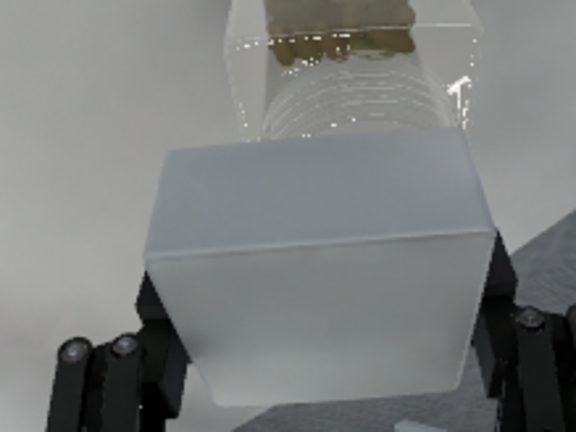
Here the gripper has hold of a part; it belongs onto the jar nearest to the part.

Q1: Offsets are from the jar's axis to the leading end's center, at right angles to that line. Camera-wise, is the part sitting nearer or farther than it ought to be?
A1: farther
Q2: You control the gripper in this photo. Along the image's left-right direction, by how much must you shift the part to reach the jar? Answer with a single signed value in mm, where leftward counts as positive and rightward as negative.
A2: -10 mm
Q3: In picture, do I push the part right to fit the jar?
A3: Yes
